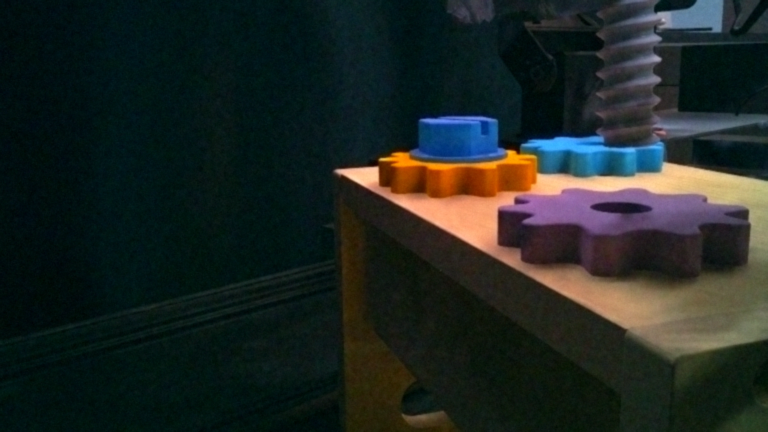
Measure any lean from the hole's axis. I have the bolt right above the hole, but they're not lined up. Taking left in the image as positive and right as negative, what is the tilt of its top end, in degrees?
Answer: 2°
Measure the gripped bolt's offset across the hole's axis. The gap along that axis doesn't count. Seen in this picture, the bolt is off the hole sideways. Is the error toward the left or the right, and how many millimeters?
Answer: Toward the right, 1.5 mm
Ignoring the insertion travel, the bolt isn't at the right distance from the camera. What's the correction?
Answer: Move it farther from the camera.
